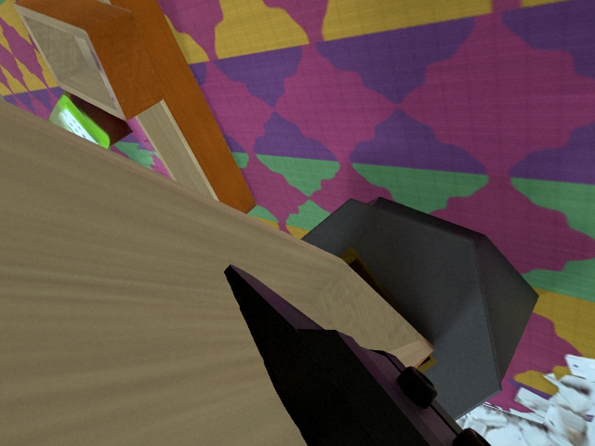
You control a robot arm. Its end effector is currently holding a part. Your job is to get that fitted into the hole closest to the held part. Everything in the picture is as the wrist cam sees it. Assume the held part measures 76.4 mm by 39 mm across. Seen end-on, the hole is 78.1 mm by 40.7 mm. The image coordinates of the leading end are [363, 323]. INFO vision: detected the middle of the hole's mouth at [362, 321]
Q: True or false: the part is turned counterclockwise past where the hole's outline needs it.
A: True

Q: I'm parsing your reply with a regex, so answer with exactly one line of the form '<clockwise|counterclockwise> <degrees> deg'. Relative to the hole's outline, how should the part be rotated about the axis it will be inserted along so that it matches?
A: clockwise 10 deg

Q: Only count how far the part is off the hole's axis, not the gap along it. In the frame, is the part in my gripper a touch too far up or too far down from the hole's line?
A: down

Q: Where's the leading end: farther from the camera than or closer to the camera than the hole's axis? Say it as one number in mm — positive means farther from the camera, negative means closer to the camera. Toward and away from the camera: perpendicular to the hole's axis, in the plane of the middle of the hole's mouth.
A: -1.5

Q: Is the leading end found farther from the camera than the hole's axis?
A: no

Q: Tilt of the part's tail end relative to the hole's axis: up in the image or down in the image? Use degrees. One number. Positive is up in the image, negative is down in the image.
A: -2
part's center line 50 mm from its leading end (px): [338, 324]
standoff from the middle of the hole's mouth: 3.6 mm
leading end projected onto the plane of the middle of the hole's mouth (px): [365, 323]
